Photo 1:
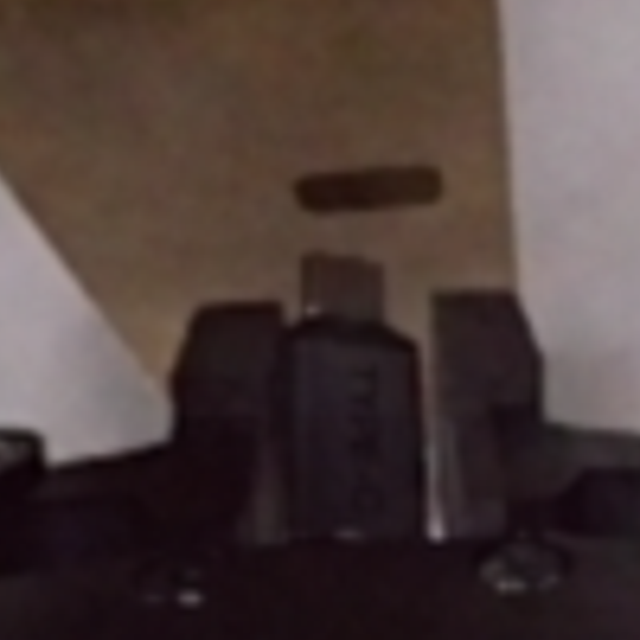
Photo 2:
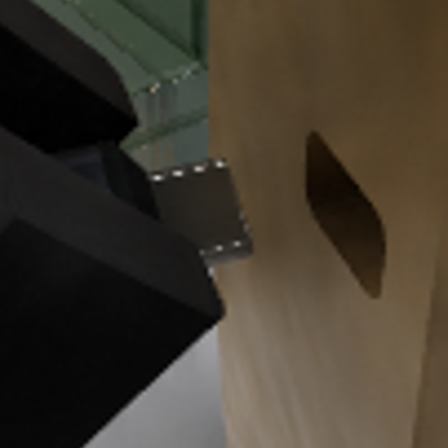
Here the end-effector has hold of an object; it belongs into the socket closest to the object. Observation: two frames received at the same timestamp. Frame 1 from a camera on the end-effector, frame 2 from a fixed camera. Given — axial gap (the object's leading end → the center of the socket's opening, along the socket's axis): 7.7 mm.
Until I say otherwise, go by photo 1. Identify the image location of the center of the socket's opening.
(368, 190)

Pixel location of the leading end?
(342, 260)

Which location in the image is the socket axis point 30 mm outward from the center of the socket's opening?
(381, 502)

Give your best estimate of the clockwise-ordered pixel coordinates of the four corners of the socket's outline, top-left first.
(287, 176), (439, 161), (446, 203), (302, 217)

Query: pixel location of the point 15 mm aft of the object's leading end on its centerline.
(347, 417)

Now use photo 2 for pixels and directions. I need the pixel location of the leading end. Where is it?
(237, 206)

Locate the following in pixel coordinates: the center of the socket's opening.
(341, 212)

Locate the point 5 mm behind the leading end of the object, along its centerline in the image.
(175, 221)

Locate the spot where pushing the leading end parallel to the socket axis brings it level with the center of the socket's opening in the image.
(328, 184)

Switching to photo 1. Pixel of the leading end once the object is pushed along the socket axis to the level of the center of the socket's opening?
(340, 188)

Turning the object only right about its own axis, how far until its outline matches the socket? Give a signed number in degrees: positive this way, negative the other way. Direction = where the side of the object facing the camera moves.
-32

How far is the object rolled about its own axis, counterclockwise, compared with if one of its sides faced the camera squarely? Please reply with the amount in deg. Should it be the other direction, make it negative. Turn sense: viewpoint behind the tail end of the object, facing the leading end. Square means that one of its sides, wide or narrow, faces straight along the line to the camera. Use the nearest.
-24

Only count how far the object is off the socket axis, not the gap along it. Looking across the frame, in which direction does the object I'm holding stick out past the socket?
To the left.

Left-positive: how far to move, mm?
-2.7 mm
